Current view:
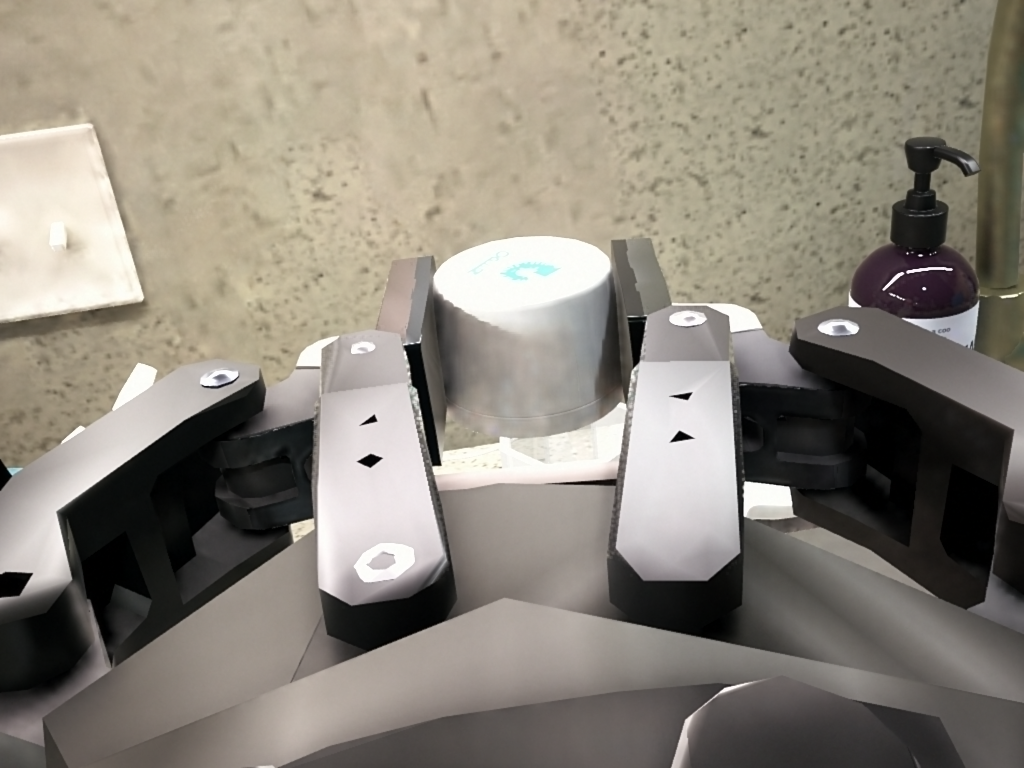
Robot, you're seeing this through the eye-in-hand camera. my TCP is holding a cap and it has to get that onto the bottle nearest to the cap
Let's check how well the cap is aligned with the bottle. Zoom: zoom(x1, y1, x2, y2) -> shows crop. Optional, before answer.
zoom(340, 190, 740, 590)
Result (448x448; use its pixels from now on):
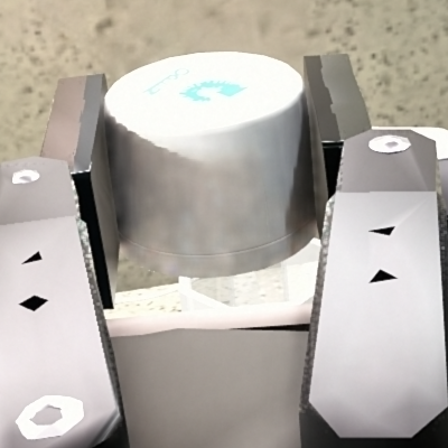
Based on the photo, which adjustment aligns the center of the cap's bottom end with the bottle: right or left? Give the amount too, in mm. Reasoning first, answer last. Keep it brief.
Bottom at (216, 224), bottle at (257, 267)
Gap along the axis ≈ 9.7 mm
Pushed straight on, it lands at (222, 277)
Its miss has a component of 35.6 px left
Scale that way ≈ 6.22 px/mm
Offset = 35.6 / 6.22 = 5.7 mm
So: Right, 5.7 mm
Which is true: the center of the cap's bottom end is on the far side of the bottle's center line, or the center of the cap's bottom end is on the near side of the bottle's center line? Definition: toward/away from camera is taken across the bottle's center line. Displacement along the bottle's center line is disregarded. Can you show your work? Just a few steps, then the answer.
Bottom at (216, 224), bottle at (257, 267)
Gap along the axis ≈ 9.7 mm
Pushed straight on, it lands at (222, 277)
Its miss has a component of 6.3 px to the near side
Scale that way ≈ 3.2 px/mm
Offset = 6.3 / 3.2 = 2.0 mm
So: Near side
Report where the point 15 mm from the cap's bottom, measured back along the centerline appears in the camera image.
(208, 137)
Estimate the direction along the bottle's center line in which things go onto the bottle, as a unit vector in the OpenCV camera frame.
[0.10, 0.88, 0.47]
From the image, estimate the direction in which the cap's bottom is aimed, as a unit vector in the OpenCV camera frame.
[0.10, 0.87, 0.48]
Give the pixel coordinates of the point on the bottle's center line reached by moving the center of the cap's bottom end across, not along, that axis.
(252, 215)
